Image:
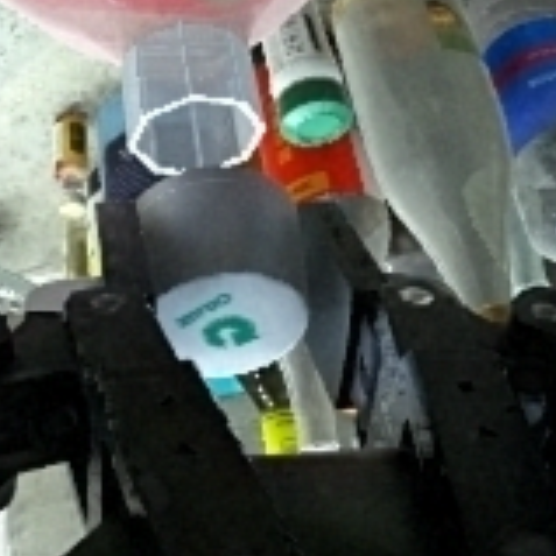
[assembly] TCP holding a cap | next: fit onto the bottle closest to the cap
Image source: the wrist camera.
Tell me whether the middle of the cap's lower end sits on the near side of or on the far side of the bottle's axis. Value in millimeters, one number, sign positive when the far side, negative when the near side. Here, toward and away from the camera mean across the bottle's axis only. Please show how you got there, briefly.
Leading end at (210, 229), bottle at (196, 137)
Gap along the axis ≈ 20.8 mm
Pushed straight on, it lands at (197, 138)
Its miss has a component of 0.8 px to the far side
Scale that way ≈ 2.95 px/mm
Offset = 0.8 / 2.95 = 0.3 mm
Answer: 0.3

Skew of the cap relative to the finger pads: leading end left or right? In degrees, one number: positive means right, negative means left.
0

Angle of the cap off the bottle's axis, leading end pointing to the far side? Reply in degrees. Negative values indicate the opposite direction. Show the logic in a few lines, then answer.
If it were straight, the cap would be seen about 60° from end-on
It's seen about 47° from end-on
Its rear end leans 60 - 47 = 13° to the near side, so its leading end points to the far side
Answer: 13

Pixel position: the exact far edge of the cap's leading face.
(218, 285)

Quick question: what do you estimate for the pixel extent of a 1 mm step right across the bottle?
5.1

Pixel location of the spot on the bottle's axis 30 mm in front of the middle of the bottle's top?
(216, 272)

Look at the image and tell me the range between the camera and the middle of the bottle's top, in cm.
18.7 cm

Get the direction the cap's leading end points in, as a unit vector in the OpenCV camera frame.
[-0.01, -0.65, 0.76]

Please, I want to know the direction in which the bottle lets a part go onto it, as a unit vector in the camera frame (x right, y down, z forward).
[-0.05, -0.80, 0.59]

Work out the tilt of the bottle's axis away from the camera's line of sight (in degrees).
54 degrees

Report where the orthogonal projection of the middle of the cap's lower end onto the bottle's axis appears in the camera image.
(209, 228)
